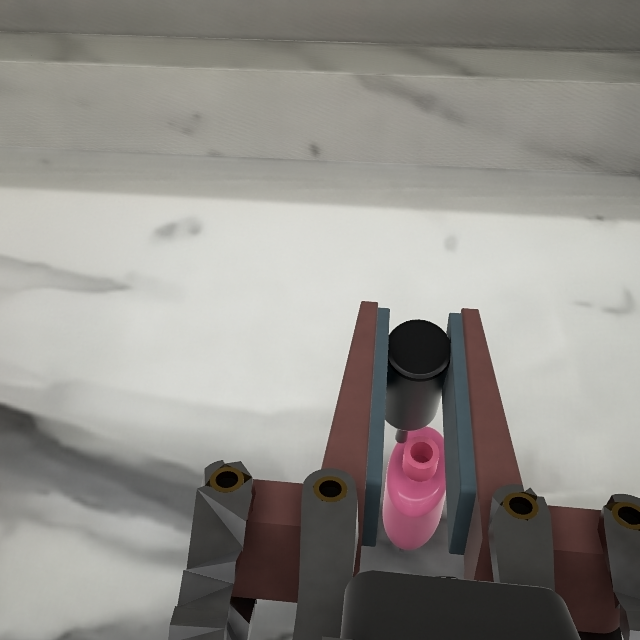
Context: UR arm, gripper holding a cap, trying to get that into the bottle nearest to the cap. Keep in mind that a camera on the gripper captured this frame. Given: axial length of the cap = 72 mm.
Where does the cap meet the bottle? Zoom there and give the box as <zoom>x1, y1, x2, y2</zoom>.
<zoom>350, 360, 460, 470</zoom>
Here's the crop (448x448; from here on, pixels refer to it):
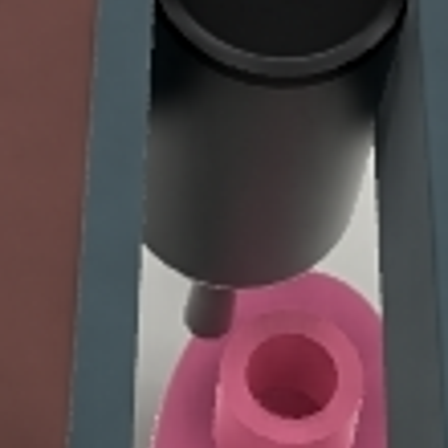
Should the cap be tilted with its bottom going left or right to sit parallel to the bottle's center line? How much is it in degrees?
2 degrees right
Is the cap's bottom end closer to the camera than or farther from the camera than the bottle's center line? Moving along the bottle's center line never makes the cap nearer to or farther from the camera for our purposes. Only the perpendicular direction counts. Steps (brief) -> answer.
Bottom at (208, 315), bottle at (291, 375)
Gap along the axis ≈ 1.0 mm
Pushed straight in, it lands at (208, 320)
Its miss has a component of 41.6 px farther from the camera
Scale that way ≈ 11.79 px/mm
Offset = 41.6 / 11.79 = 3.5 mm
Answer: Farther
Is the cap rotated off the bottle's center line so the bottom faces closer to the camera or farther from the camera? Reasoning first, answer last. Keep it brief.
If it were straight, the cap would be seen about 25° from end-on
It's seen about 17° from end-on
Its rear end leans 25 - 17 = 8° closer to the camera, so its bottom points farther from the camera
Answer: Farther
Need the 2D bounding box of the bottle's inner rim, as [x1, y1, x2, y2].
[245, 333, 338, 419]
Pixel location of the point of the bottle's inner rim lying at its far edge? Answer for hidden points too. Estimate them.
(297, 333)
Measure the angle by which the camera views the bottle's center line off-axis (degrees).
24
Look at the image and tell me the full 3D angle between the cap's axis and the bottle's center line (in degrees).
8
